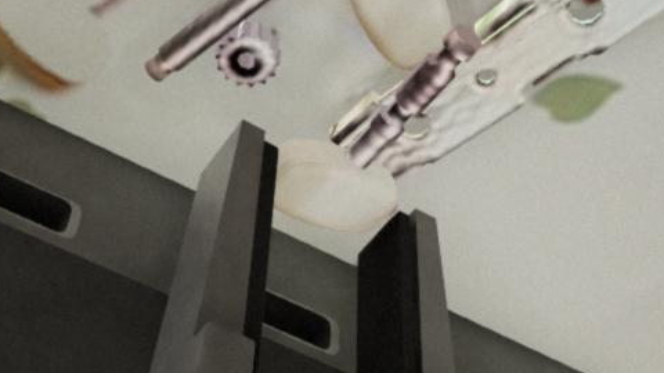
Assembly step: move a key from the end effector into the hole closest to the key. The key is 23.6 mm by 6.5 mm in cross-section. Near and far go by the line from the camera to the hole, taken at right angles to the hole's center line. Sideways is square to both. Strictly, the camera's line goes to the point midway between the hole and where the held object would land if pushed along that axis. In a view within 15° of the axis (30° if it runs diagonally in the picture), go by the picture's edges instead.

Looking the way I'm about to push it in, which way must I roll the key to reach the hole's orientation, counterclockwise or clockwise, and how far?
Clockwise, 14°.

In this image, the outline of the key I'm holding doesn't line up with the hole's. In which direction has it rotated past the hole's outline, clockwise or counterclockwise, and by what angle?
Counterclockwise, 14°.

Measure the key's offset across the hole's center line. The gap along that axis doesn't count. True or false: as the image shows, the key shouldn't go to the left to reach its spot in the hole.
True

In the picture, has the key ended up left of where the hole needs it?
Yes

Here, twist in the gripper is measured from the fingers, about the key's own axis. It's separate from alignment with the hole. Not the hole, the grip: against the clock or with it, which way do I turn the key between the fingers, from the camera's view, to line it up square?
with

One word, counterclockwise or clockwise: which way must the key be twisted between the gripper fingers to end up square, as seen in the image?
clockwise

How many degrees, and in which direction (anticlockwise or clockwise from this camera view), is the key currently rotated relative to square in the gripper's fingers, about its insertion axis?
13°, anticlockwise

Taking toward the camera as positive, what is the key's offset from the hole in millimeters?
2.7 mm

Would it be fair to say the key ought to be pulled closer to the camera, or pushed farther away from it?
pushed

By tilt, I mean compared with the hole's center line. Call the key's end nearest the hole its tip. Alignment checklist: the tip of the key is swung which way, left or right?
left
